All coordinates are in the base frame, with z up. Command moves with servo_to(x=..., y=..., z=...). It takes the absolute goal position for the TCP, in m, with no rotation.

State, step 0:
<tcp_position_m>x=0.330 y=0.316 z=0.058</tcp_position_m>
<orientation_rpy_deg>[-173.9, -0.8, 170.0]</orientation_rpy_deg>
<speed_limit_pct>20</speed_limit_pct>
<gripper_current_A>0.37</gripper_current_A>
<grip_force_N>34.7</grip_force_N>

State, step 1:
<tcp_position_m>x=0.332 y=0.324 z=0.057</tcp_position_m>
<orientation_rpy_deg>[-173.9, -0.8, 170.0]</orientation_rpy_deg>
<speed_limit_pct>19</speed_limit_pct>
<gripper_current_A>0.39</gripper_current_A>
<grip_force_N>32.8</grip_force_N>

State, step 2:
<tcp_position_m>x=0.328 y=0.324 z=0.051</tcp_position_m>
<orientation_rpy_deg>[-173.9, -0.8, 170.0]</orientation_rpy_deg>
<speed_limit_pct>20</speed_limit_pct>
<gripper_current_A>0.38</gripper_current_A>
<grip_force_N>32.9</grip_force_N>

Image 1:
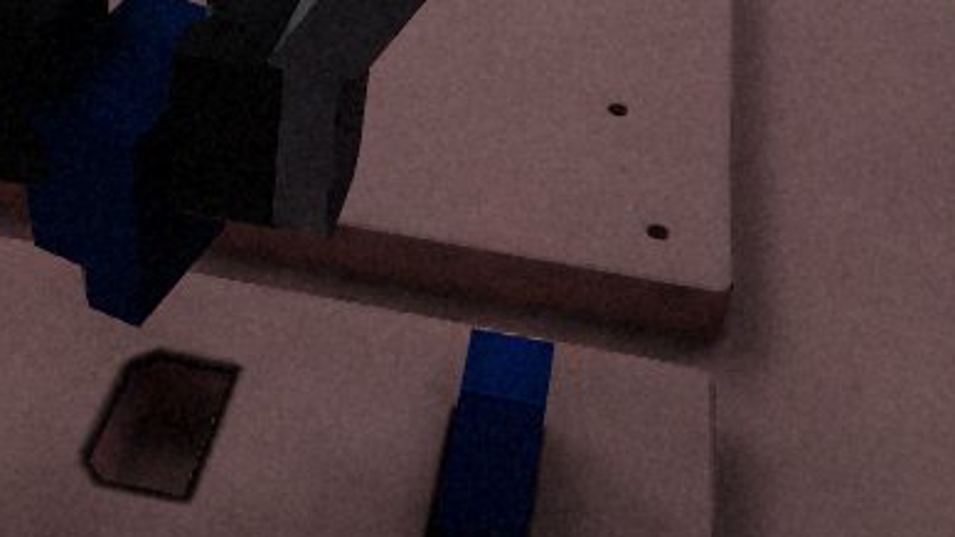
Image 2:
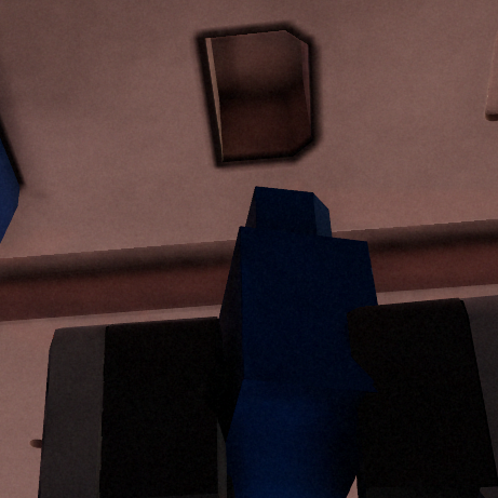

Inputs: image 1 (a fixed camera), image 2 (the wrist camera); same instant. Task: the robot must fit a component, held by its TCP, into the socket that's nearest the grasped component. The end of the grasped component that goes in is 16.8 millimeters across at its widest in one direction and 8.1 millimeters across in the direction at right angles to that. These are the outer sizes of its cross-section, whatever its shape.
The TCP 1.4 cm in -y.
servo_to(x=0.328, y=0.310, z=0.051)

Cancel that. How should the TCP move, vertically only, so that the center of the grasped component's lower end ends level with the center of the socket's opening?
servo_to(x=0.328, y=0.324, z=0.028)

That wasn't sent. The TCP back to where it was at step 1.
servo_to(x=0.332, y=0.324, z=0.057)
